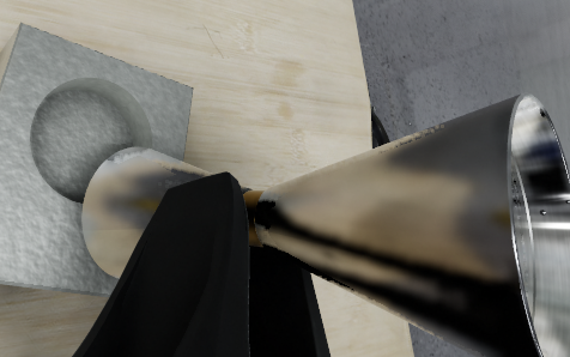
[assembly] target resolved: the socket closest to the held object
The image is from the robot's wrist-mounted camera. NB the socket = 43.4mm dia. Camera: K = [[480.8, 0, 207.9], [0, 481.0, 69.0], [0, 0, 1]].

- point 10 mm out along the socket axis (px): (107, 132)
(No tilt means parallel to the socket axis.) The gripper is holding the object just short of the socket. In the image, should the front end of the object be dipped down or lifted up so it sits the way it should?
down
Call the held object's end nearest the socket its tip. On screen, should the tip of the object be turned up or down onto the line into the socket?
down
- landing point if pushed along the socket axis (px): (129, 212)
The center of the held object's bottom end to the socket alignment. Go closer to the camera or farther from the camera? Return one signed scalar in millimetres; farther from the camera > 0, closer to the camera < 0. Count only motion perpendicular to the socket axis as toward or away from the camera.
-4
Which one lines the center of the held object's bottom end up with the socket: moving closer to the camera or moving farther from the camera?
closer
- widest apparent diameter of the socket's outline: 128 px
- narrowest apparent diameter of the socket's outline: 120 px
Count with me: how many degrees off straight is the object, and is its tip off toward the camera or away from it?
8 degrees, toward the camera.
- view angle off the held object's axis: 37 degrees
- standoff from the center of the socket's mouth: 6 mm
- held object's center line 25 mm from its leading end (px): (190, 214)
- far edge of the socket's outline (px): (149, 123)
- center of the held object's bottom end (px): (138, 211)
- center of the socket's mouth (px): (95, 138)
